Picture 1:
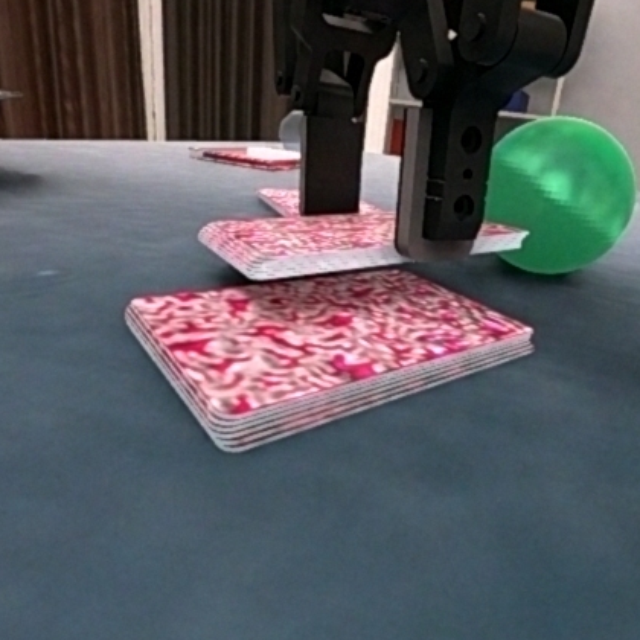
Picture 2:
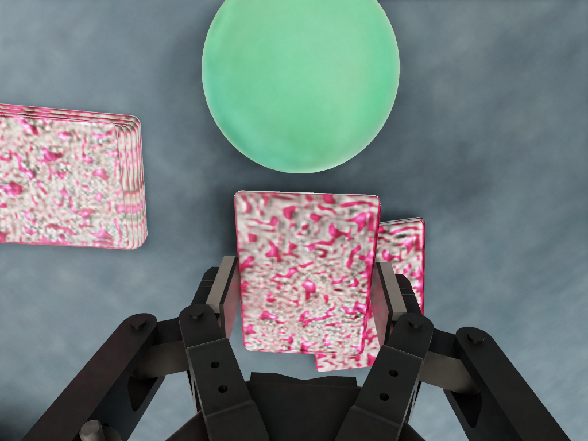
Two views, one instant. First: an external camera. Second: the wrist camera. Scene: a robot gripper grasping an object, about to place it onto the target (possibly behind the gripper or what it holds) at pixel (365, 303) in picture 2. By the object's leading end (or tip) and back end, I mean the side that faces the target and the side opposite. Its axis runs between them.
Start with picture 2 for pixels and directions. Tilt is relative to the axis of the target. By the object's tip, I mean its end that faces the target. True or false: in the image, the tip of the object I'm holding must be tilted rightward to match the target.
False
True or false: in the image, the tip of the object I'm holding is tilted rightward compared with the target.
True
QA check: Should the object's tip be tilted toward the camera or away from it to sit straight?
The tip should be tilted 2° away from the camera.
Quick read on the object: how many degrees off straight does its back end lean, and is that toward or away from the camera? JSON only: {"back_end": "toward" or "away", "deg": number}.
{"back_end": "away", "deg": 2}
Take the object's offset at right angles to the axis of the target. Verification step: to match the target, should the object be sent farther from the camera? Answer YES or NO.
YES
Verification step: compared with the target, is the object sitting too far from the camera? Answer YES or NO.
NO
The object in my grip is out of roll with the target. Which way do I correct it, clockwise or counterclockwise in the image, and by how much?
Counterclockwise, by 7°.
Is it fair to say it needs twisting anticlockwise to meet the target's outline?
Yes
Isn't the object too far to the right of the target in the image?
No
